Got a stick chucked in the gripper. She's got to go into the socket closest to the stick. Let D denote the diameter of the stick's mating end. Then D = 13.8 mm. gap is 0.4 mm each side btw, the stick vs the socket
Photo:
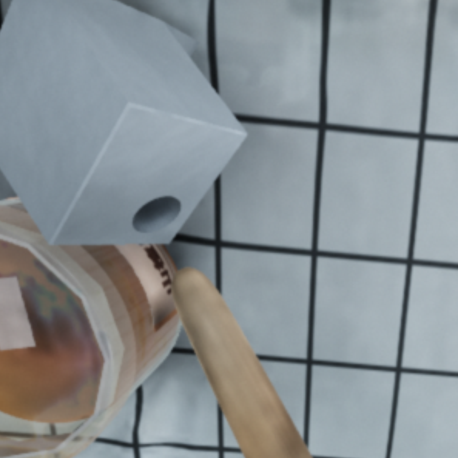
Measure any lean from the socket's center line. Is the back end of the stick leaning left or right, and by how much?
Left, 6°
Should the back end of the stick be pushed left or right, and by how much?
Right, 6°
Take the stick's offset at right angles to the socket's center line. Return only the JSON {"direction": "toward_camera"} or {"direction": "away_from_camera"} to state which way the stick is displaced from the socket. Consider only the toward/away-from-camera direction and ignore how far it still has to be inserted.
{"direction": "away_from_camera"}
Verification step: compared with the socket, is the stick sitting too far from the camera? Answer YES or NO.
YES
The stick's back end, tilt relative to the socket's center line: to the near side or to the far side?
near side
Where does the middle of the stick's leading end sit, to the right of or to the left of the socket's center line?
left
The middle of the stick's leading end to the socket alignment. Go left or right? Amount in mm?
right, 3.2 mm
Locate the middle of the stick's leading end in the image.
(183, 273)
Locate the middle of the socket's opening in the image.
(157, 215)
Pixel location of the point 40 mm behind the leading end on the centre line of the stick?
(247, 397)
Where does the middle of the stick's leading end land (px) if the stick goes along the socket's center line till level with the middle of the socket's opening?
(149, 223)
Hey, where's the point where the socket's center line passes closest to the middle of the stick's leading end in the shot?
(192, 265)
